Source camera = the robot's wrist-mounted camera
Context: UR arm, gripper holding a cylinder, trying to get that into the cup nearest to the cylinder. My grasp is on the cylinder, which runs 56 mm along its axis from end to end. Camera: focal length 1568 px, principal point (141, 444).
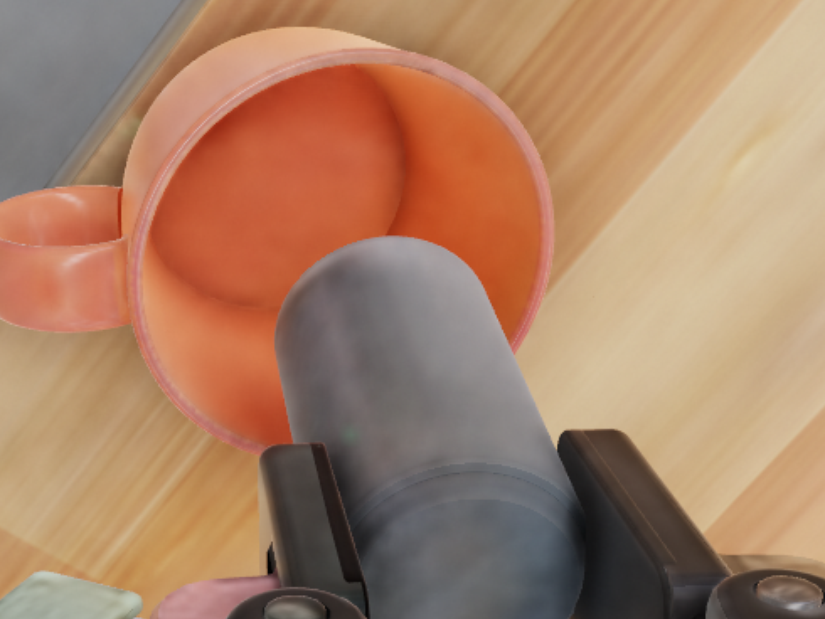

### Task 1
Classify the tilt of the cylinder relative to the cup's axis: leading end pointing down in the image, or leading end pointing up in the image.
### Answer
Up
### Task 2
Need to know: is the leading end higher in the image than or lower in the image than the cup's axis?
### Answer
Lower
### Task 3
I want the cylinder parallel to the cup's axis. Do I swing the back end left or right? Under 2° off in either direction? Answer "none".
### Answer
Right
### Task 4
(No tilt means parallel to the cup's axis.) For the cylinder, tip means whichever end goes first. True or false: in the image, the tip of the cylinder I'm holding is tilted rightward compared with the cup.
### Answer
True
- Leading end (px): (381, 332)
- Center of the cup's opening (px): (345, 270)
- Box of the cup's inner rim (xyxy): [144, 66, 540, 452]
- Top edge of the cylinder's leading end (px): (391, 233)
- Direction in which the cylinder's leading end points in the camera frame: [-0.02, -0.53, 0.84]
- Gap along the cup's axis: 7.4 mm
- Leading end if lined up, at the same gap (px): (362, 290)
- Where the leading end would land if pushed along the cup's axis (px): (365, 311)
